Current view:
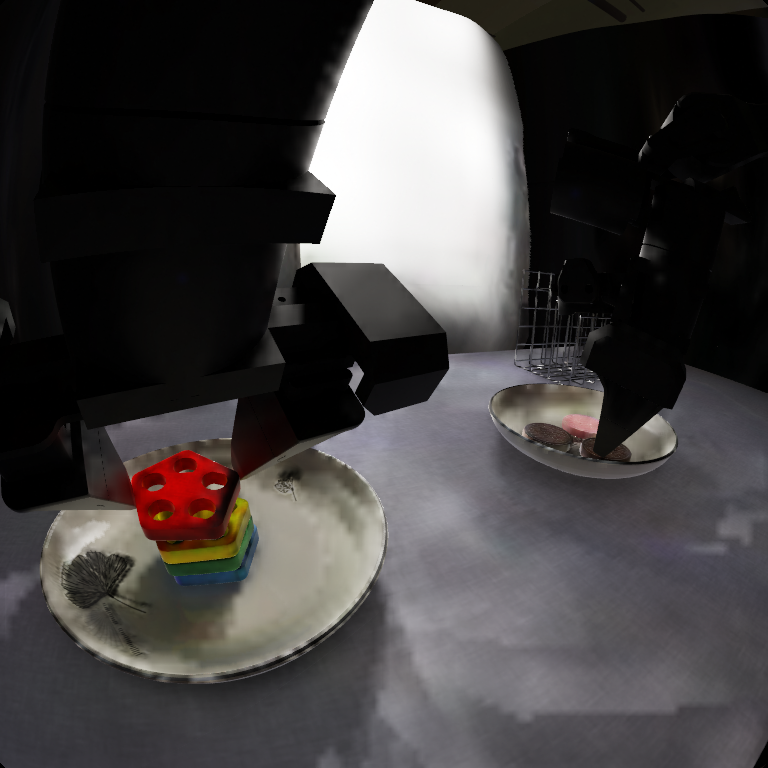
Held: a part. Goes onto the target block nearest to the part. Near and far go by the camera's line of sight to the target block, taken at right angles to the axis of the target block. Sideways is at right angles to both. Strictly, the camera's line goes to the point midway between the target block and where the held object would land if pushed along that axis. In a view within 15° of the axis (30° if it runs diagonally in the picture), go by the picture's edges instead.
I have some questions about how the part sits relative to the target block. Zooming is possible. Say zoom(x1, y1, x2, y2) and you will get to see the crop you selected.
zoom(90, 440, 280, 630)
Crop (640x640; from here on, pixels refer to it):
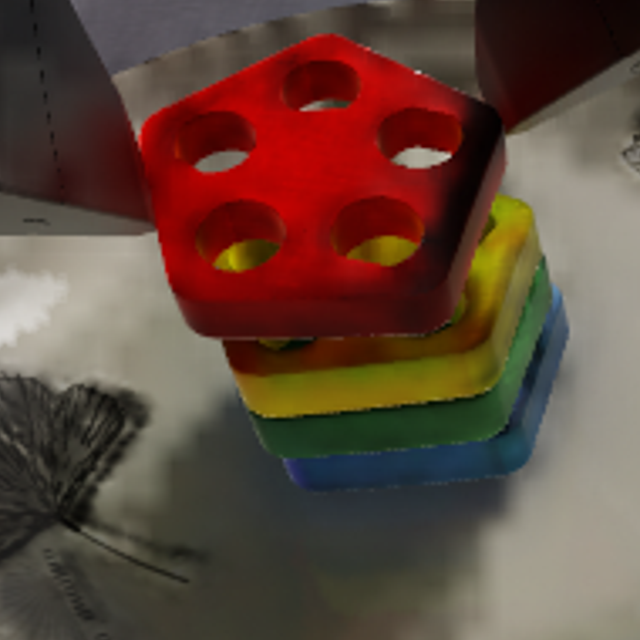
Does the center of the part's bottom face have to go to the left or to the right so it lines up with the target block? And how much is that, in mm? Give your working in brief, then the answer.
Leading end at (323, 205), target block at (359, 258)
Gap along the axis ≈ 11.9 mm
Pushed straight on, it lands at (342, 272)
Its miss has a component of 20.1 px to the left
Scale that way ≈ 6.63 px/mm
Offset = 20.1 / 6.63 = 3.0 mm
Final answer: right, 3.0 mm
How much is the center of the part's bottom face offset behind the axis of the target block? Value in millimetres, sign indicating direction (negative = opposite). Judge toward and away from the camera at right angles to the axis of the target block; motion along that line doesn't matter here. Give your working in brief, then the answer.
Leading end at (323, 205), target block at (359, 258)
Gap along the axis ≈ 11.9 mm
Pushed straight on, it lands at (342, 272)
Its miss has a component of 9.5 px toward the viewer
Scale that way ≈ 4.08 px/mm
Offset = 9.5 / 4.08 = 2.3 mm
Final answer: -2.3
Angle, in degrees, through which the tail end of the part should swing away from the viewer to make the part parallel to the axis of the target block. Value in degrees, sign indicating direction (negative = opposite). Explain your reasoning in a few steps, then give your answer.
If it were straight, the part would be seen about 57° from end-on
It's seen about 44° from end-on
Its tail end leans 57 - 44 = 13° toward the viewer, so its leading end points away from the viewer
Final answer: 13
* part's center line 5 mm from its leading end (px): (317, 180)
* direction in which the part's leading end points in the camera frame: [-0.17, 0.87, 0.46]
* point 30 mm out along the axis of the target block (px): (313, 80)
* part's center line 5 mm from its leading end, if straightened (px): (315, 175)
